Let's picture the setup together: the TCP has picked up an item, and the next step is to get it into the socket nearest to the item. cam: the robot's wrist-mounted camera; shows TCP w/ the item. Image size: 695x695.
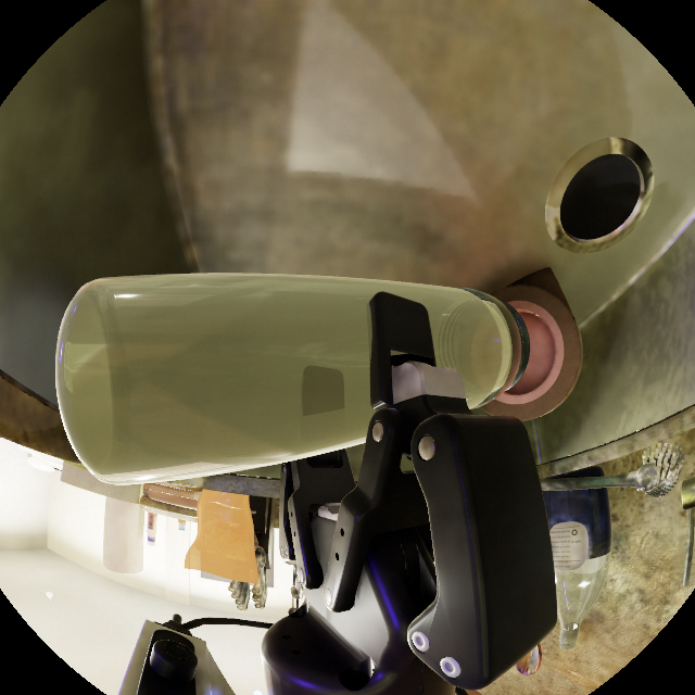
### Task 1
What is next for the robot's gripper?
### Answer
Tilt the item's tail end 12 degrees up in the image and 5 degrees closer to the camera, pivoting on its leading end. Shift the item 1.7 mm up in the image and 5.8 mm closer to the camera. Then guide it straight in.

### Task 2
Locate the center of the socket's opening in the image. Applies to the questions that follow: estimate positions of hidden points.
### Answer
(514, 351)

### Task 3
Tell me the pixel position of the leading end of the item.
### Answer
(488, 345)

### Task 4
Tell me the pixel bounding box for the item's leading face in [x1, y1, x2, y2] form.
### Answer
[452, 297, 530, 393]

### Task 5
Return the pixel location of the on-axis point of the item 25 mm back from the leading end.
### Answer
(466, 348)

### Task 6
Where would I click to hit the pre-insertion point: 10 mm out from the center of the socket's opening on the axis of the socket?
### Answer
(510, 350)

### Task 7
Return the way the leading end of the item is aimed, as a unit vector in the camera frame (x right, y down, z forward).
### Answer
[0.86, -0.06, 0.50]

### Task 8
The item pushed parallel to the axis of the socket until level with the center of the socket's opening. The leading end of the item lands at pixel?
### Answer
(507, 351)
